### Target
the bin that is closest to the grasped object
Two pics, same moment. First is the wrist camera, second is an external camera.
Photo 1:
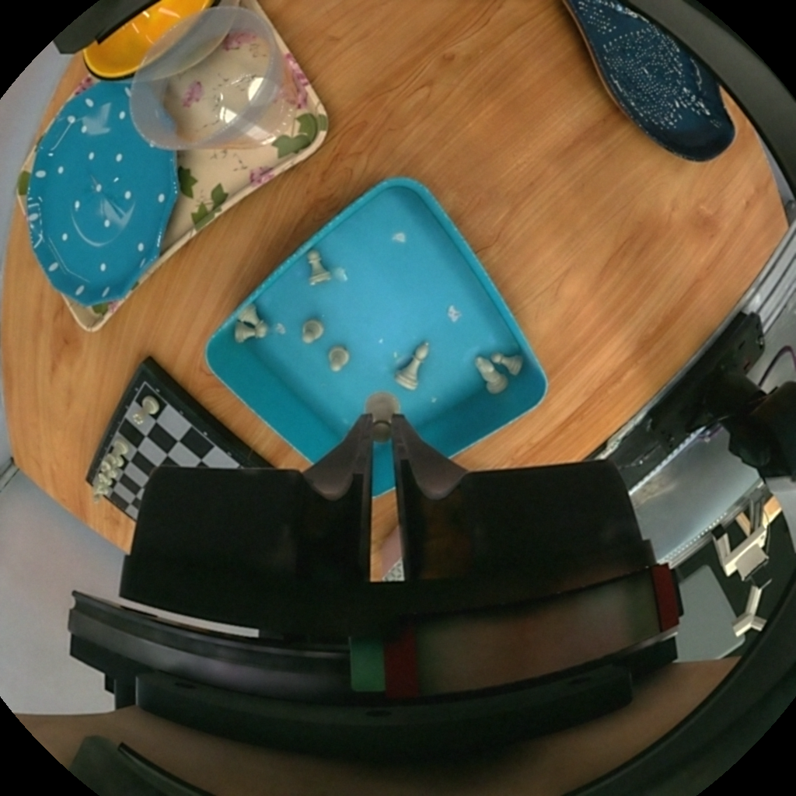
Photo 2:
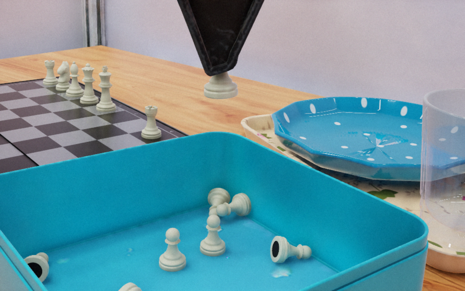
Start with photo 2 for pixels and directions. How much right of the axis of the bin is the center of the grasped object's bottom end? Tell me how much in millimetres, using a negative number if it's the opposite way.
13.8
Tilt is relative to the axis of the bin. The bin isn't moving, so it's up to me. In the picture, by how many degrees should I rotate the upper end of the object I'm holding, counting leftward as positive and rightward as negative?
-3°
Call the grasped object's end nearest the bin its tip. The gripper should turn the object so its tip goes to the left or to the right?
So the tip goes to the left.
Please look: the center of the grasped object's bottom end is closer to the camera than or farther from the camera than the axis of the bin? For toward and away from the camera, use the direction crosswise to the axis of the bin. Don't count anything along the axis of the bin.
closer
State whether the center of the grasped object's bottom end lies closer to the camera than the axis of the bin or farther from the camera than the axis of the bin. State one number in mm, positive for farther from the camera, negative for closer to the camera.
-4.6
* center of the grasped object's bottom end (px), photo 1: (382, 405)
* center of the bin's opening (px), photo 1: (378, 373)
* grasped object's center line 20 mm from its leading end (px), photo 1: (381, 433)
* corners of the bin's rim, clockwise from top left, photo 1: (197, 355), (407, 167), (553, 394), (362, 503)
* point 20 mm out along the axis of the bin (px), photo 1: (377, 388)
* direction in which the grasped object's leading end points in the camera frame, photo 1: [-0.01, -0.57, 0.82]
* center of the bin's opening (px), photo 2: (190, 203)
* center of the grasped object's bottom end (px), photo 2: (221, 94)
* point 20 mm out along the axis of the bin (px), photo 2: (191, 167)
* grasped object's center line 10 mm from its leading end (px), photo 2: (220, 74)
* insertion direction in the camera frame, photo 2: [-0.04, 0.94, 0.34]
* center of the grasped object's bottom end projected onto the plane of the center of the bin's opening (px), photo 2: (217, 208)
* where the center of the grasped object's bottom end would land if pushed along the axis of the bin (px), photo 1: (384, 353)
